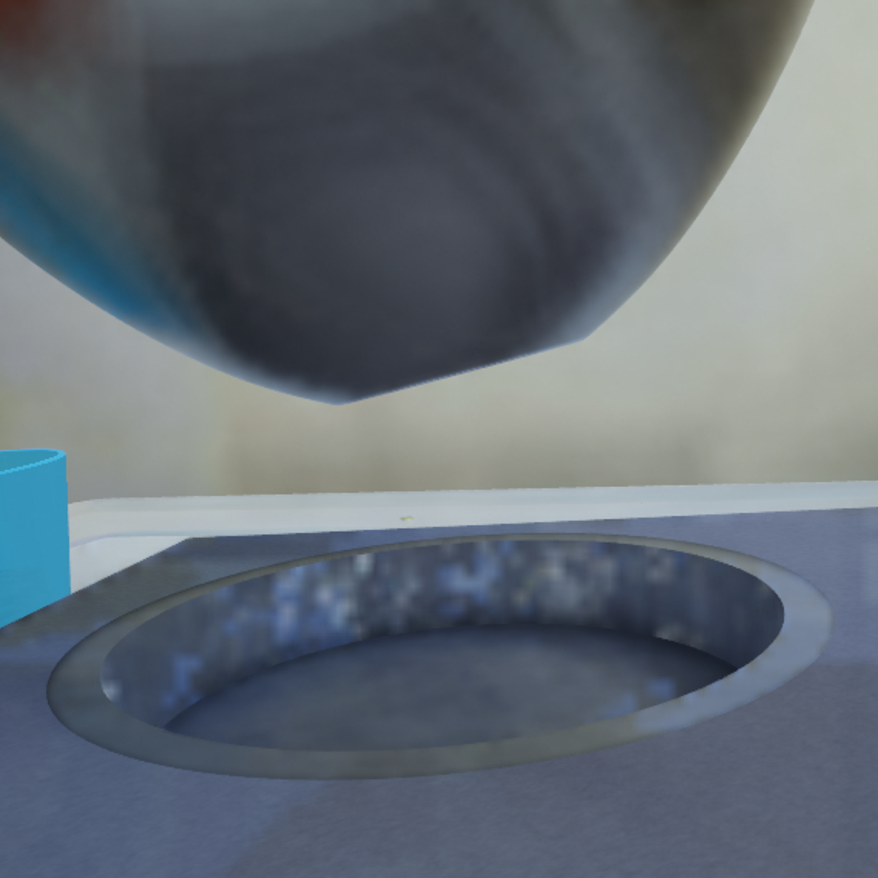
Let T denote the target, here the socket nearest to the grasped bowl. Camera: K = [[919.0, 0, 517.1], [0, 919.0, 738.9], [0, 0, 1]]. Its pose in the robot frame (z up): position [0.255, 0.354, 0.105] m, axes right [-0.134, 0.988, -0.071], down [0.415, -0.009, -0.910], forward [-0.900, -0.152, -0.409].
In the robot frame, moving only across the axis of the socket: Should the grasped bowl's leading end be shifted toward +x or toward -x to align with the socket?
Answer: +x

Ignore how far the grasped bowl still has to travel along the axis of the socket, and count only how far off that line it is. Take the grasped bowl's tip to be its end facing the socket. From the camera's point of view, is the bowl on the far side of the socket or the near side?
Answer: The far side

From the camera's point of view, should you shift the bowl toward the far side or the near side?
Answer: The near side

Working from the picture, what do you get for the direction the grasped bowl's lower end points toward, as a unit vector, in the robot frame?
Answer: [0.01, 0.16, -0.99]

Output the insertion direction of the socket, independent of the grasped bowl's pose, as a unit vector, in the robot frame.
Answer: [0.00, 0.00, -1.00]

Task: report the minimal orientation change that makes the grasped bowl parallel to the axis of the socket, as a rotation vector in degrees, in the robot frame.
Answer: [-9, 1, 0]

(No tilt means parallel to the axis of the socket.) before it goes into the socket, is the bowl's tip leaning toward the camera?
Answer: yes

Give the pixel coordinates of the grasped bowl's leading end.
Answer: (457, 375)

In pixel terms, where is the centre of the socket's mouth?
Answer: (446, 612)

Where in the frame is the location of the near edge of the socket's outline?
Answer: (451, 746)

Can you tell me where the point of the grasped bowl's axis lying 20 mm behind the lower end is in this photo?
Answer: (418, 215)

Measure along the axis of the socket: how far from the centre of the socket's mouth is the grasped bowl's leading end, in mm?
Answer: 25.9 mm

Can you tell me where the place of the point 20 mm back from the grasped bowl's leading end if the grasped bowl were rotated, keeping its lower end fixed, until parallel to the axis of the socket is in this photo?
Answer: (442, 210)

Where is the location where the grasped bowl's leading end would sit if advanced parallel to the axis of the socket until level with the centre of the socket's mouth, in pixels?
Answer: (474, 560)

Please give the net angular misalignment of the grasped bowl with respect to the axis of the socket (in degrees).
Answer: 9
